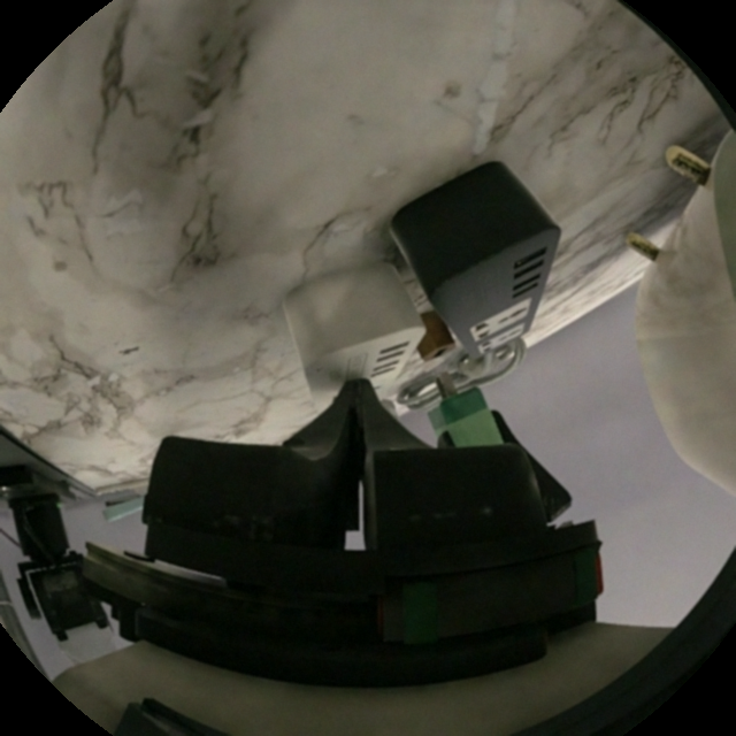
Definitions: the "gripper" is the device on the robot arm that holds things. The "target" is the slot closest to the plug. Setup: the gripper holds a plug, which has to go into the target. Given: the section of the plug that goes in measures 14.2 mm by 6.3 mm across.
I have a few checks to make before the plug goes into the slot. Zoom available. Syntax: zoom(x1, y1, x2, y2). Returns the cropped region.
zoom(380, 330, 510, 460)
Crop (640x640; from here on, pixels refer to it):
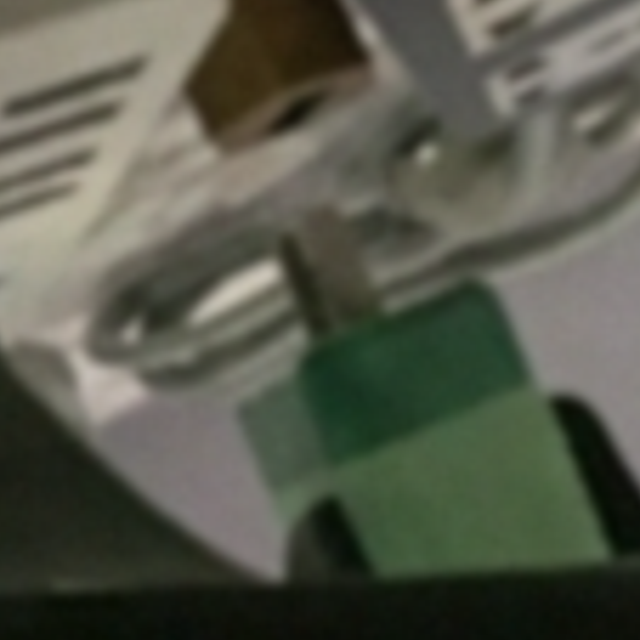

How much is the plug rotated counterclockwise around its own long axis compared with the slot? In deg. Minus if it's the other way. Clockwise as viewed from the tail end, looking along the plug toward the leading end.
+8.1

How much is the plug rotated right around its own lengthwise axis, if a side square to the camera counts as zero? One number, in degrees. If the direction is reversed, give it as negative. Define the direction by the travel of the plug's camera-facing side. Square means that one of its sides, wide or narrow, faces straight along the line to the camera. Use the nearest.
+19.2

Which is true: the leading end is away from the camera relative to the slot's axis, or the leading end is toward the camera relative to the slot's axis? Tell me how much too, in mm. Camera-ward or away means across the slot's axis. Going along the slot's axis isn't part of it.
Unclear from this view: somewhere between 15 mm toward and 0 mm. A closer look or another angle would help.

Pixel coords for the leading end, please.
[300, 219]

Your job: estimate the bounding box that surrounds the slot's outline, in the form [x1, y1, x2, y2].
[254, 82, 341, 141]

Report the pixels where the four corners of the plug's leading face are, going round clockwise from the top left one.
[295, 211], [333, 196], [304, 226], [268, 240]

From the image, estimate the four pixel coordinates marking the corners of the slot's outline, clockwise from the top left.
[294, 98], [341, 82], [298, 126], [254, 141]

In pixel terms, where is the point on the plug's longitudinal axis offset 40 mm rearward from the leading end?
[425, 517]

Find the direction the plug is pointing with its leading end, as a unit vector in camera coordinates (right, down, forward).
[-0.35, -0.90, 0.26]

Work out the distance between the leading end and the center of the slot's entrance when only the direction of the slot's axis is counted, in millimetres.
13 mm

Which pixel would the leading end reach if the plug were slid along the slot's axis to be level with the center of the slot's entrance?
[257, 126]

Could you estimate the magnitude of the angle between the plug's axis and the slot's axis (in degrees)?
0.6°
